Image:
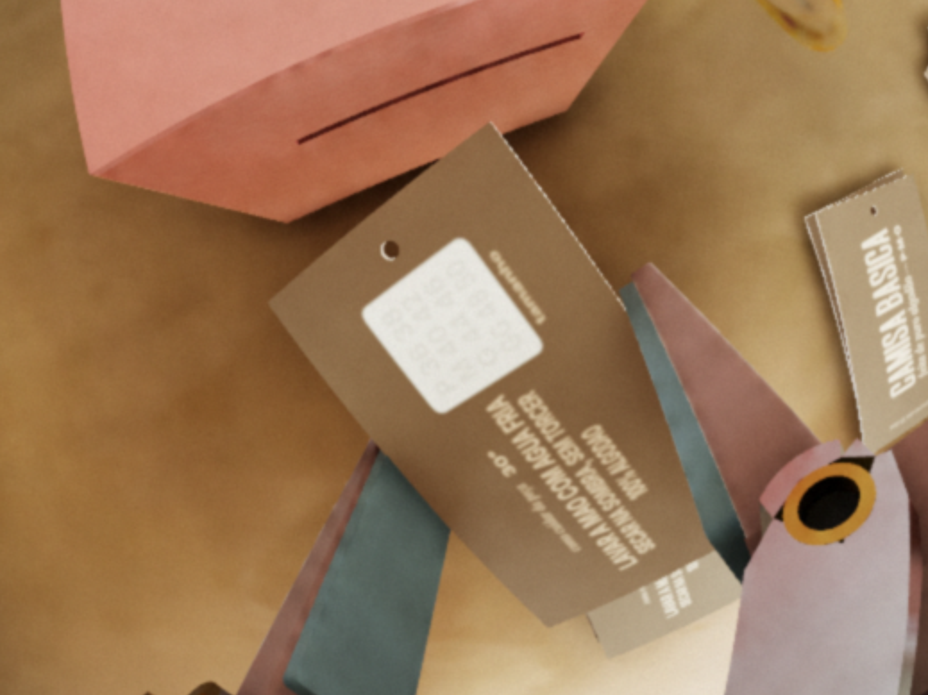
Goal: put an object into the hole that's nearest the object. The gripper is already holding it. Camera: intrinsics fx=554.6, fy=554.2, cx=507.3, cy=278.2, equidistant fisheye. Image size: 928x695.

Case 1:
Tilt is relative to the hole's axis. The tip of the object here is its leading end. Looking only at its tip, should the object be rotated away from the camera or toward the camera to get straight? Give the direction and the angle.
Away from the camera, 2°
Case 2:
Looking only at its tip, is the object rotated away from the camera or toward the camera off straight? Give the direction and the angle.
Toward the camera, 2°
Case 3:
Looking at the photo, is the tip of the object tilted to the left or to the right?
To the left.
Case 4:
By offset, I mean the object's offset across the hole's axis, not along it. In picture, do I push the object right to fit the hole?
Yes
